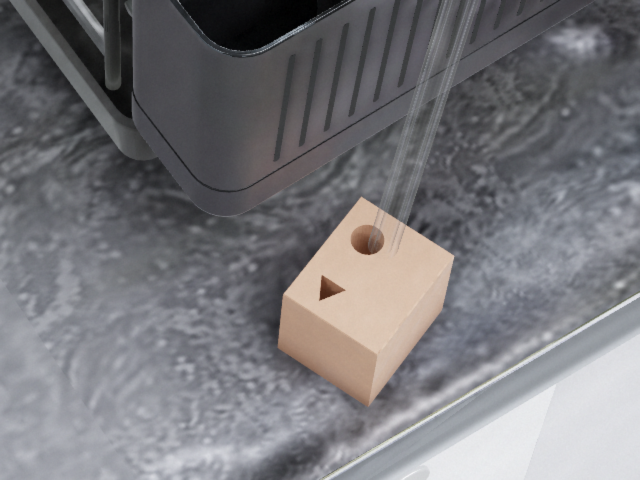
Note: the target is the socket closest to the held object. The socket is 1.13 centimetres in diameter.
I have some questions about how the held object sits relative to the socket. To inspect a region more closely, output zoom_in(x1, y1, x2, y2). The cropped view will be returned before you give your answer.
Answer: zoom_in(330, 150, 460, 280)
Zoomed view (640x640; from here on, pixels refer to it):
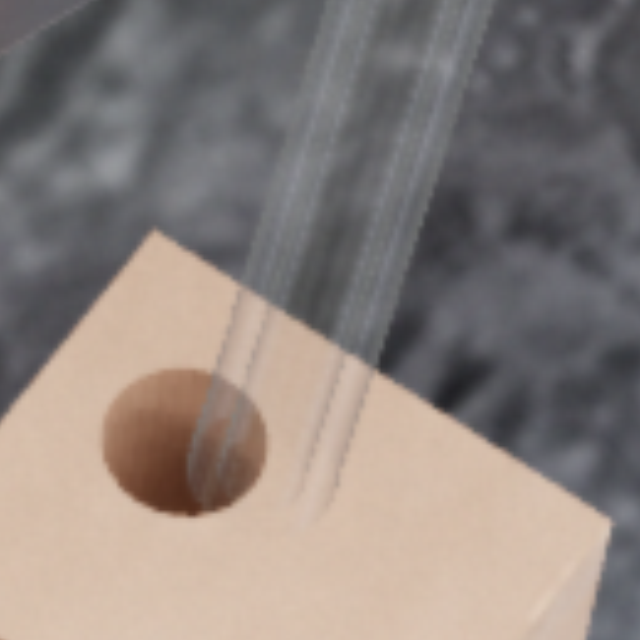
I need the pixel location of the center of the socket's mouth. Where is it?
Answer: (184, 442)
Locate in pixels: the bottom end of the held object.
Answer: (261, 475)
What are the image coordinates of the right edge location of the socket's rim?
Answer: (267, 455)
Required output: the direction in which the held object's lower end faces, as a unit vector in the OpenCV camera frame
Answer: [-0.15, 0.54, 0.83]
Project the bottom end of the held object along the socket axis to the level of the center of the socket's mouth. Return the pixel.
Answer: (257, 495)
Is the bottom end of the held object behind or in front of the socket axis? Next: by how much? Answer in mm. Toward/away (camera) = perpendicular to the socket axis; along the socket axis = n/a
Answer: 3.1 mm in front
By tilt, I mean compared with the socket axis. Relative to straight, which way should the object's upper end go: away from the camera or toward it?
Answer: Its upper end should go toward the camera.
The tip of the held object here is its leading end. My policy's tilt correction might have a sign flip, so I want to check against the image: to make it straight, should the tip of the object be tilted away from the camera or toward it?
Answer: The tip should be tilted away from the camera.
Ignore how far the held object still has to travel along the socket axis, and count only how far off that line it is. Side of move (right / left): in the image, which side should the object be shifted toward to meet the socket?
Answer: Left
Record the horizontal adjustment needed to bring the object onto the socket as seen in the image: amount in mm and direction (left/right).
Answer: 5.5 mm left
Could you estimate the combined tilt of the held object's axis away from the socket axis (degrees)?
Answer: 8
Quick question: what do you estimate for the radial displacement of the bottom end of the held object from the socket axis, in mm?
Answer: 6.3
